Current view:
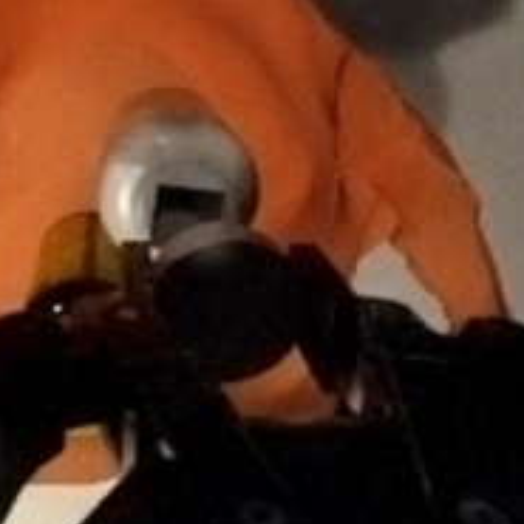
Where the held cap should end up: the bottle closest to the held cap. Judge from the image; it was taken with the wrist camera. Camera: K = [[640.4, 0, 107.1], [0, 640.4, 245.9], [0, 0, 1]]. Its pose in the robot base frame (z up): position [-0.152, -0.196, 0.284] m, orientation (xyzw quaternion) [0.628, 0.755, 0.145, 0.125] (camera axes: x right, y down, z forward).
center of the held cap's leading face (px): [215, 286]
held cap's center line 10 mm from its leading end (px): [222, 303]
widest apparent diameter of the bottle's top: 105 px
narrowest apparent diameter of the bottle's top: 96 px
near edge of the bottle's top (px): [170, 172]
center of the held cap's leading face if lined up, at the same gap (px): [199, 263]
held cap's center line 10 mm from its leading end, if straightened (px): [221, 303]
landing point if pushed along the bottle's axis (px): [200, 240]
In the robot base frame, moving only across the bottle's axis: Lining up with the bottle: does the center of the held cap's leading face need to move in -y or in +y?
-y
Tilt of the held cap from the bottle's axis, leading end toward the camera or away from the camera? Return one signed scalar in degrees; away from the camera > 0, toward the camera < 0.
-0.4
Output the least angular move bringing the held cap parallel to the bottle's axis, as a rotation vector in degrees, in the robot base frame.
[1, 0, 0]
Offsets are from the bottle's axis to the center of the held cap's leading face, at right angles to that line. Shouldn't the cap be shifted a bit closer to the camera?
Yes
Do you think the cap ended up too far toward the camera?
No
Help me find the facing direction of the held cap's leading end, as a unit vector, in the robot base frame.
[0.00, -0.02, -1.00]
